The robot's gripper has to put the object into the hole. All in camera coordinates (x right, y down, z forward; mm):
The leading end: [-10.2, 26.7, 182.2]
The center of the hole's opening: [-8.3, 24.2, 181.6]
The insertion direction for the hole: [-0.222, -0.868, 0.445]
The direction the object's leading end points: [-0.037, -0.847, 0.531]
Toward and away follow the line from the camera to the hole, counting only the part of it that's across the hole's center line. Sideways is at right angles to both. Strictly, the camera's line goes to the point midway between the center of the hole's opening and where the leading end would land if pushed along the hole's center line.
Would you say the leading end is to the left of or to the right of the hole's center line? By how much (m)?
left, 0.002 m
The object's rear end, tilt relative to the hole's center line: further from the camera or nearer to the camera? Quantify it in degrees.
nearer, 5°
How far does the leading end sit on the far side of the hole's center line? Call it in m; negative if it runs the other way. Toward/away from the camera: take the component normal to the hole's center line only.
0.002
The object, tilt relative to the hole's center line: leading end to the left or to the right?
right
